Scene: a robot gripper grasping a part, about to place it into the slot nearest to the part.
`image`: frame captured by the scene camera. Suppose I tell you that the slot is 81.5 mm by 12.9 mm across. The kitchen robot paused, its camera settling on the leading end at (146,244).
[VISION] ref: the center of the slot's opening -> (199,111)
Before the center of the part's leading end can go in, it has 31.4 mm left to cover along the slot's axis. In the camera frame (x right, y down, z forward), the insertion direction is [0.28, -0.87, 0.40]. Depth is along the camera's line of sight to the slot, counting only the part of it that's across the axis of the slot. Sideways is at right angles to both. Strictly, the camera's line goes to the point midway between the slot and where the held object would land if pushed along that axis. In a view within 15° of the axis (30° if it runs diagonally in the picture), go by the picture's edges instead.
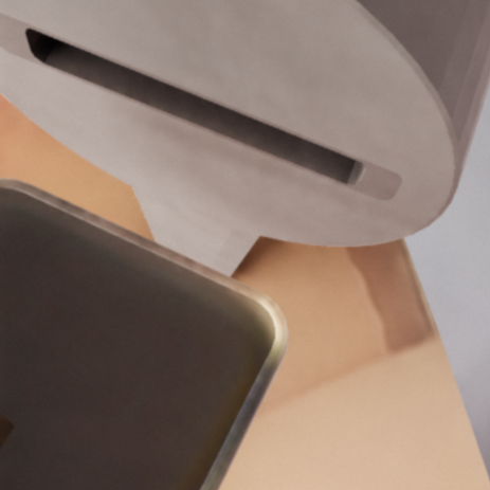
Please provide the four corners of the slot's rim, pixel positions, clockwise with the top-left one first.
(23,25), (367,164), (356,188), (33,59)
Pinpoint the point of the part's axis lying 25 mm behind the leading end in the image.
(88,334)
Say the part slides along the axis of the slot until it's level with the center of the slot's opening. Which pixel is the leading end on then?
(199,135)
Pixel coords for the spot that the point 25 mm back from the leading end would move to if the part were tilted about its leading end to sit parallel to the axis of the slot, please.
(99,342)
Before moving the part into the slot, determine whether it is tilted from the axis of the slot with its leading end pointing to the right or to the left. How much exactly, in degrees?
Right, 7°
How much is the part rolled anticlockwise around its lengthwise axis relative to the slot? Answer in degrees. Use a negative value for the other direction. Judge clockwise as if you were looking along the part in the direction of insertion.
1
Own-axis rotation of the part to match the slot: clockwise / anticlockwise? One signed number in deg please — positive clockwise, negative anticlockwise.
1
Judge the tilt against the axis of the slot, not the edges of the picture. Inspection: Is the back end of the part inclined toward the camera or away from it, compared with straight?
The back end is inclined 5° toward the camera.
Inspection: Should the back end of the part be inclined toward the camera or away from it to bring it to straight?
The back end should be inclined 5° away from the camera.
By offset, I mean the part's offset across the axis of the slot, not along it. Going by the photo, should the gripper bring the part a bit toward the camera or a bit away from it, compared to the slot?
A bit toward the camera, 11.3 mm.
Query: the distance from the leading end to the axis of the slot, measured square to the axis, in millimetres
11.6 mm
